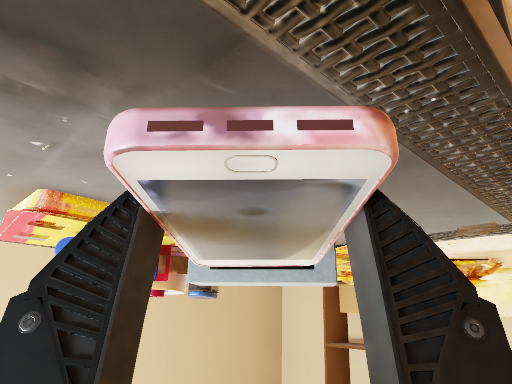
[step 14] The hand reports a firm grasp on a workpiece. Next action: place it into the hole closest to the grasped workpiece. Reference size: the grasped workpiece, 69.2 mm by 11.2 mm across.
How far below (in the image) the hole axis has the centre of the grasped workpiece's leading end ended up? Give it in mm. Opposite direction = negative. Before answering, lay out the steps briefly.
Leading end at (256, 257), hole at (261, 259)
Gap along the axis ≈ 35.6 mm
Pushed straight in, it lands at (262, 265)
Its miss has a component of 6.2 px down in the image
Scale that way ≈ 1.51 px/mm
Offset = 6.2 / 1.51 = 4.1 mm
Final answer: +4.1
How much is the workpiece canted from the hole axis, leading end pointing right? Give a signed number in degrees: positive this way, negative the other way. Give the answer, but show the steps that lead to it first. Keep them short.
Leading end at (256, 257)
50 mm back along its center line: (255, 234)
If it were straight, that would be at (242, 241)
The difference has a component of 12.8 px right
At about 2.22 px/mm, that's 12.8 / 2.22 = 5.8 mm
Its tail end leans asin(5.8 / 50) = 7° that way, so its leading end points left
Final answer: -7
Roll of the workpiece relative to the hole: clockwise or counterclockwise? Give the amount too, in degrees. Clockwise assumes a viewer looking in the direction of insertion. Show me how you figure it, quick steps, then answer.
Across its leading end, its midline runs from (205, 257) to (306, 257)
Matched to the hole, that would run from (205, 256) to (306, 258)
So it's rolled about 1° counterclockwise
Final answer: 1 degree counterclockwise
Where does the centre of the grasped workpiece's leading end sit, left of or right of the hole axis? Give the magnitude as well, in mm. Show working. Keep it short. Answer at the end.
Leading end at (256, 257), hole at (261, 259)
Gap along the axis ≈ 35.6 mm
Pushed straight in, it lands at (262, 265)
Its miss has a component of 1.2 px right
Scale that way ≈ 1.49 px/mm
Offset = 1.2 / 1.49 = 0.8 mm
Final answer: 0.8 mm right
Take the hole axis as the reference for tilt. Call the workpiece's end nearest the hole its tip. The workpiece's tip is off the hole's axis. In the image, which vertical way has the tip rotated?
Down
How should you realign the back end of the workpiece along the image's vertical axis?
Tilt it down
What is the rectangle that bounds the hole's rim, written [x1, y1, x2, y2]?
[209, 248, 315, 269]
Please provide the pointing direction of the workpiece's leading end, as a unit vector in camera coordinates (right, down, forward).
[0.01, 0.37, 0.93]
